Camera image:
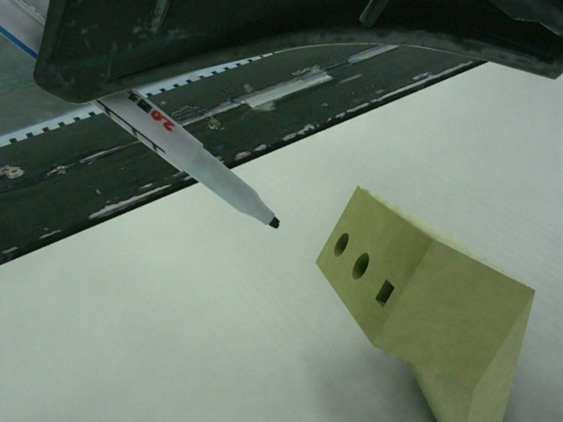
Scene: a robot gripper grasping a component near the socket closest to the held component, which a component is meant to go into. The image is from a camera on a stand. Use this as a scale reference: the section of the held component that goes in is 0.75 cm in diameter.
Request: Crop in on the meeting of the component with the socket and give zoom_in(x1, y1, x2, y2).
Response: zoom_in(170, 150, 390, 370)
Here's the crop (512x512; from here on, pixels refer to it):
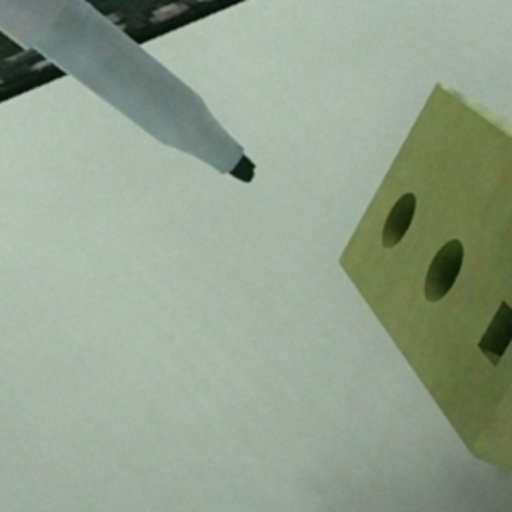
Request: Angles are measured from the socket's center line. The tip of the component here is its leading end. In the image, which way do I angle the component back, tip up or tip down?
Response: Tip up
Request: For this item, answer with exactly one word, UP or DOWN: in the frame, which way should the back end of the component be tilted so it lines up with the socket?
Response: DOWN
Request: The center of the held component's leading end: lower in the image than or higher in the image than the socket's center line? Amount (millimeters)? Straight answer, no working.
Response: Higher, 0.3 mm
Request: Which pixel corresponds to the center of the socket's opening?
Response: (443, 270)
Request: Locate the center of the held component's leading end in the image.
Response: (256, 179)
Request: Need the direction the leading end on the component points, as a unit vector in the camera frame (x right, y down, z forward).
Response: [0.75, 0.60, 0.27]
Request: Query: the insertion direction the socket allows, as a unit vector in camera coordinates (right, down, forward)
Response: [0.86, 0.42, 0.28]
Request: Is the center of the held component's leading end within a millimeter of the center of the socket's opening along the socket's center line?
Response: No
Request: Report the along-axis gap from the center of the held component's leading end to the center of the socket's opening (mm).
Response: 29.2 mm
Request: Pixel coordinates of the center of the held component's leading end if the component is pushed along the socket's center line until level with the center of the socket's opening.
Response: (442, 267)
